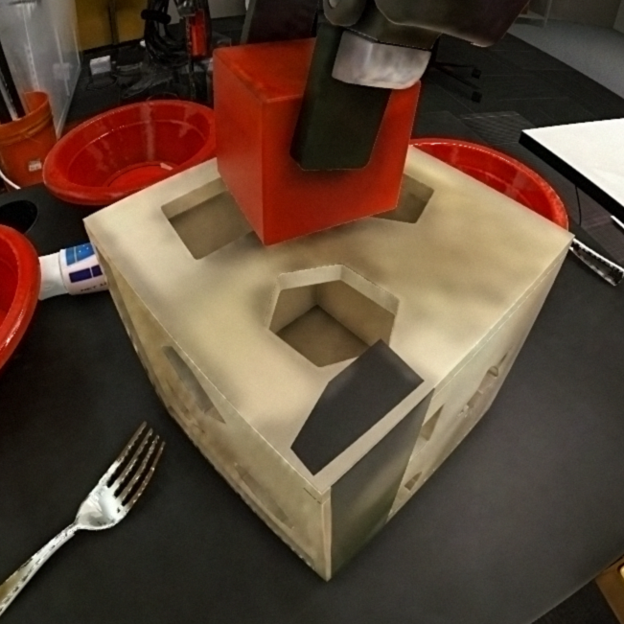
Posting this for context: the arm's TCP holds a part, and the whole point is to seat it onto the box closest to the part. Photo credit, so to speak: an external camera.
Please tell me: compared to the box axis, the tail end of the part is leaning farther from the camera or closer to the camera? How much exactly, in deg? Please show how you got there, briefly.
Lower end at [303, 189]
10 mm back along its center line: [304, 164]
If it were straight, that would be at [303, 164]
The difference has a component of 0.0 px farther from the camera
At about 1.58 px/mm, that's 0.0 / 1.58 = 0.0 mm
Its tail end leans asin(0.0 / 10) = 0° that way
So: 0°

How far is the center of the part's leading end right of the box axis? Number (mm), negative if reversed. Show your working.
Lower end at [303, 189], box at [331, 223]
Gap along the axis ≈ 14.5 mm
Pushed straight on, it lands at [303, 222]
Its miss has a component of 27.8 px left
Scale that way ≈ 2.76 px/mm
Offset = 27.8 / 2.76 = 10.1 mm
So: -10.1

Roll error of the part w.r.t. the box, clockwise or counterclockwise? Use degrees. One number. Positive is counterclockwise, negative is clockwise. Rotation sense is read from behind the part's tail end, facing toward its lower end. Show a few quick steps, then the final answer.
Across its lower end, its midline runs from [238, 206] to [361, 174]
Matched to the box, that would run from [246, 216] to [351, 167]
So it's rolled about 15° clockwise
So: -15
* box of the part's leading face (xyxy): [216, 146, 397, 249]
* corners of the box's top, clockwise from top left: [81, 219], [338, 108], [577, 234], [323, 498]
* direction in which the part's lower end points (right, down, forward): [-0.16, 0.73, 0.67]
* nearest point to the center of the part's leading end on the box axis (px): [332, 190]
